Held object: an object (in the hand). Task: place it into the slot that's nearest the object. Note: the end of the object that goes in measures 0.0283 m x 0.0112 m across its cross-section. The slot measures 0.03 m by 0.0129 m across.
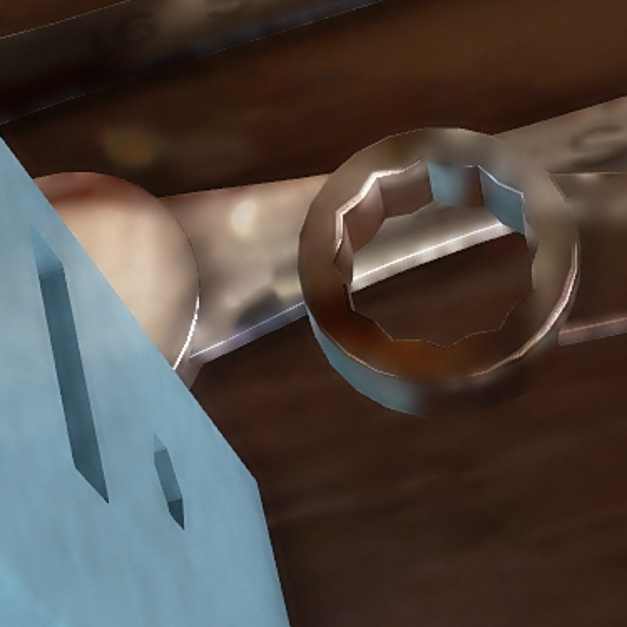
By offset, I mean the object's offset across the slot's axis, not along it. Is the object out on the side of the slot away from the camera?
Yes
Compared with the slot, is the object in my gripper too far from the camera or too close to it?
It's too far from the camera.
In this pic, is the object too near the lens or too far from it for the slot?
Too far
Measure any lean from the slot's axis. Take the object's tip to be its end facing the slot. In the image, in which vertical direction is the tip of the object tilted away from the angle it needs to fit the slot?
Up
